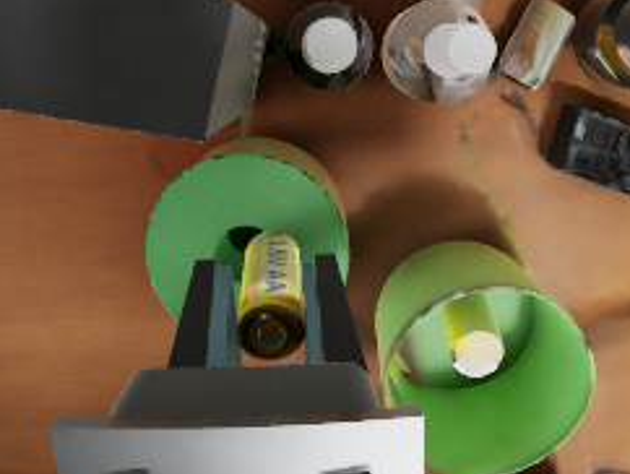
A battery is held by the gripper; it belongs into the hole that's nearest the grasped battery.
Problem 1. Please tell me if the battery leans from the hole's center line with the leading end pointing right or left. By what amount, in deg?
5 deg left
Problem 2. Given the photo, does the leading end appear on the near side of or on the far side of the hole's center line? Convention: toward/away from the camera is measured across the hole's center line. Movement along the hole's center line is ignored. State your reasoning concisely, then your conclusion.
Leading end at x=272, y=255, hole at x=245, y=256
Gap along the axis ≈ 3.8 mm
Pushed straight in, it lands at x=273, y=251
Its miss has a component of 13.1 px to the near side
Scale that way ≈ 3.54 px/mm
Offset = 13.1 / 3.54 = 3.7 mm
So: Near side
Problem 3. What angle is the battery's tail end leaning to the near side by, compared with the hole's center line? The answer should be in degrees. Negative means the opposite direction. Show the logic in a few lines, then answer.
If it were straight, the battery would be seen about 17° from end-on
It's seen about 21° from end-on
Its tail end leans 21 - 17 = 4° to the far side, so its leading end points to the near side
So: -4
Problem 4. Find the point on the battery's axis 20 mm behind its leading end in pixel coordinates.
x=272, y=286
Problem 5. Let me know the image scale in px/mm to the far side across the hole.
3.5
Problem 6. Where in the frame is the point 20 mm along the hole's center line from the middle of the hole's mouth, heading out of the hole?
x=236, y=279
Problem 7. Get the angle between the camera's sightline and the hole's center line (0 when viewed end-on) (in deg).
17
